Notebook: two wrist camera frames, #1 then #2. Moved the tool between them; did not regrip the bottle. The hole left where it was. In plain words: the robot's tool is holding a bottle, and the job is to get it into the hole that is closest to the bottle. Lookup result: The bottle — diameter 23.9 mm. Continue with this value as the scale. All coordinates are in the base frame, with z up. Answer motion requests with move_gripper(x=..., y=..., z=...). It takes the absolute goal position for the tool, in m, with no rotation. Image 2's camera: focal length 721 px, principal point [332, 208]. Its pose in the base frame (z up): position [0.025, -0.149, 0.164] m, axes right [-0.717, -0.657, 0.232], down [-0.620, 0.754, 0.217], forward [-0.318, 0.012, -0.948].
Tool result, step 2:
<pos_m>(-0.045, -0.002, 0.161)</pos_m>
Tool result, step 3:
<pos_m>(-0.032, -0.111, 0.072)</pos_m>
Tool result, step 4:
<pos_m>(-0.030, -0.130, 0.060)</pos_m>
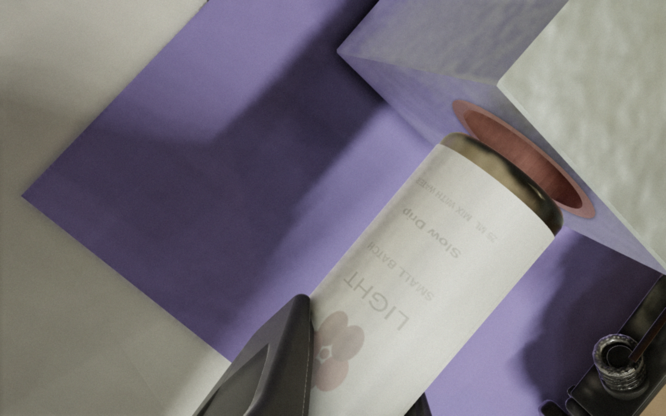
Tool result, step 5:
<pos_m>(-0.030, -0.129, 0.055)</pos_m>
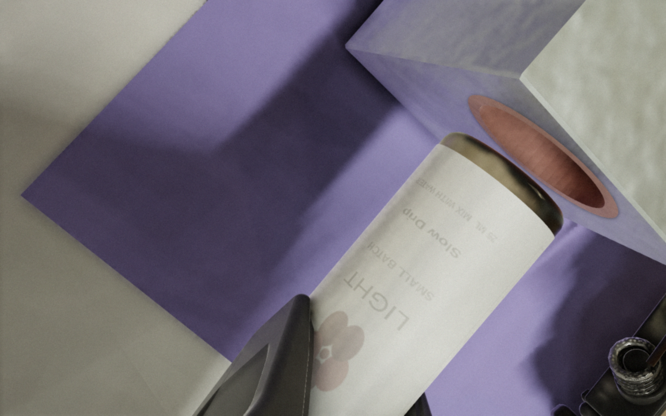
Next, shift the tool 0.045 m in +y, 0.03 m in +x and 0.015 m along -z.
move_gripper(x=0.000, y=-0.084, z=0.040)
